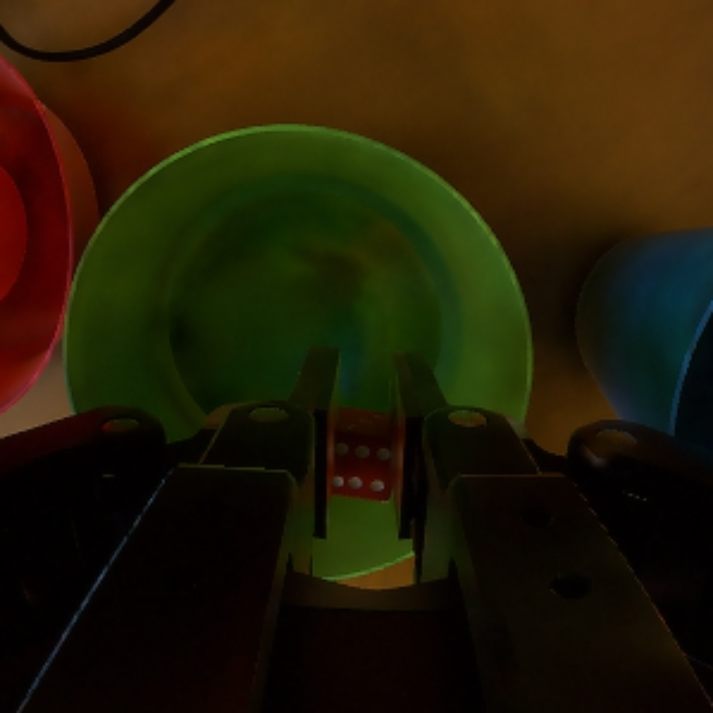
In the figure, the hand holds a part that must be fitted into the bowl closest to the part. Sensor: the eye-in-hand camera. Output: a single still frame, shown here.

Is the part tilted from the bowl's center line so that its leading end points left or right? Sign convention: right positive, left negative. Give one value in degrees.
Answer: 0
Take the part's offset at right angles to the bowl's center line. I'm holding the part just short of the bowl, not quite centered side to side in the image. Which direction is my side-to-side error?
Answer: Rightward.
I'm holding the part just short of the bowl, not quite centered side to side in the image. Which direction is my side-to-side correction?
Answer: Leftward.
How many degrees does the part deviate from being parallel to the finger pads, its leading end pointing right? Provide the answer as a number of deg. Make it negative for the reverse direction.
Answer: 1
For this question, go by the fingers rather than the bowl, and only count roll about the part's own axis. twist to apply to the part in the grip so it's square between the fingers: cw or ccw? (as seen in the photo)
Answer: ccw
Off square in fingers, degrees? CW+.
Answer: +6°
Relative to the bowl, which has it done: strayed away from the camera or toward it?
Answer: away
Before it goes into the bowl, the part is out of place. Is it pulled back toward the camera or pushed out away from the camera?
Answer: Pushed out
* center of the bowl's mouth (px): (284, 381)
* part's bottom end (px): (358, 438)
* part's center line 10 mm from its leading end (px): (357, 458)
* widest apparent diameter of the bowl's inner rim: 464 px
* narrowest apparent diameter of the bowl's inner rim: 441 px
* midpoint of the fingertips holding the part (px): (365, 398)
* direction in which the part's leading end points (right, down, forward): [0.04, -0.25, 0.97]
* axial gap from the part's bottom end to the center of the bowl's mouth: 14.5 mm
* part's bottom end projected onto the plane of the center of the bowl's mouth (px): (359, 414)
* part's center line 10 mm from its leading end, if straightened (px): (358, 458)
